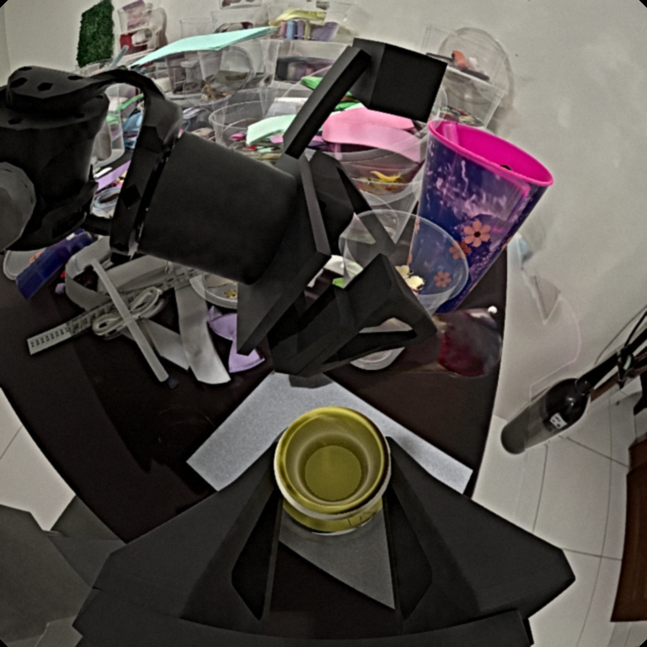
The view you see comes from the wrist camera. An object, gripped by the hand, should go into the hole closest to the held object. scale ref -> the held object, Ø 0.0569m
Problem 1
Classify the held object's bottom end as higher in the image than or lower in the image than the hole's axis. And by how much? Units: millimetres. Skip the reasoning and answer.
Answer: higher, 1.0 mm
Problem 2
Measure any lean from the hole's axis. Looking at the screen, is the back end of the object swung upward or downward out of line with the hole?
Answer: downward
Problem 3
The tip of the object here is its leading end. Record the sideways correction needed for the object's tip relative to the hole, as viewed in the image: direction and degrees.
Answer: Left, 9°
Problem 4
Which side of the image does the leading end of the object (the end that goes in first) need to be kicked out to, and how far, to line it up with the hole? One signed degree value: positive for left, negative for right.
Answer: 9°
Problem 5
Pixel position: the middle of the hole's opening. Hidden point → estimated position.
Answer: (330,477)
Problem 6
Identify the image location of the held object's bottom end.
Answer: (332,473)
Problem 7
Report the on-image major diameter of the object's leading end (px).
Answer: 119 px
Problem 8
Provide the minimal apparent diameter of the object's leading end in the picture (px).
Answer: 114 px
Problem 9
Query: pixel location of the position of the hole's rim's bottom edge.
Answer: (330,535)
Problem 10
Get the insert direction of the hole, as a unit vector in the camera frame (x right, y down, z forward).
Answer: [-0.11, 0.60, 0.80]
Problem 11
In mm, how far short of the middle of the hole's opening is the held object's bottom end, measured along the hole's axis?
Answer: Can't tell exactly from nearly end-on: probably 0 to 16 mm. A side view would settle it.
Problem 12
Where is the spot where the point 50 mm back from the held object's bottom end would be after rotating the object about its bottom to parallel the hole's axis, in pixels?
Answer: (354,449)
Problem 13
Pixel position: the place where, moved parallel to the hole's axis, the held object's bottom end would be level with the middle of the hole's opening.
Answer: (331,475)
